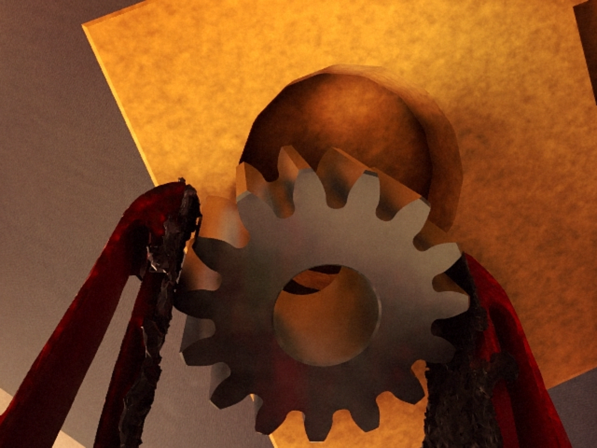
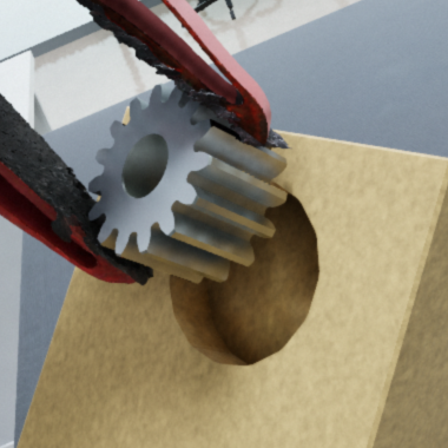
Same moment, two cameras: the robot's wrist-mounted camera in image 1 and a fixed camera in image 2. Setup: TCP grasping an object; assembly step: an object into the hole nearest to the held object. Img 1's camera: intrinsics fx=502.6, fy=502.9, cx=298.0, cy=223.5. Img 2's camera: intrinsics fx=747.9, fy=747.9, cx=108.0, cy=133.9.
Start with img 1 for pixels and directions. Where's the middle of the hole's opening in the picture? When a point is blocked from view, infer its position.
x=353, y=183
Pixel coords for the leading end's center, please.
x=303, y=257
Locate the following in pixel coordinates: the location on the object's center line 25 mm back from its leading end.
x=326, y=315
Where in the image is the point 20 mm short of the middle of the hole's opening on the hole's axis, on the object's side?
x=386, y=196
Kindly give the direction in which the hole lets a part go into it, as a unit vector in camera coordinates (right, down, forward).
[-0.14, -0.18, 0.97]
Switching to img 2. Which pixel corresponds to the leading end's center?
x=219, y=199
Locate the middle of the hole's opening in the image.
x=237, y=268
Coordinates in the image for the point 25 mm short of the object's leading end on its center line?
x=145, y=166
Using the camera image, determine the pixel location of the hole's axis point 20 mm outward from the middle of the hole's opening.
x=181, y=252
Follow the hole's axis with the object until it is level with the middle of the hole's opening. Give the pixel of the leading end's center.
x=229, y=203
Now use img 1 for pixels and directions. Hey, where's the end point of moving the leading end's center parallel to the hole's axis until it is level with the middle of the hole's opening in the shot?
x=300, y=252
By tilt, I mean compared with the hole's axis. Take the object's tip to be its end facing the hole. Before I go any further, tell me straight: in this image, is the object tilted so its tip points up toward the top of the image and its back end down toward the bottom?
Yes
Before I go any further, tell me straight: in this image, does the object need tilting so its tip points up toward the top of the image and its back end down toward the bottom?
No
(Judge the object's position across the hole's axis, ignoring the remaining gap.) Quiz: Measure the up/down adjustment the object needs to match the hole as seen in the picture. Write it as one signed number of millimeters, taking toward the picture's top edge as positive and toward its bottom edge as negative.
+13.4 mm
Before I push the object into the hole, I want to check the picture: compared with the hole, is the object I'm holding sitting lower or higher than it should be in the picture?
lower
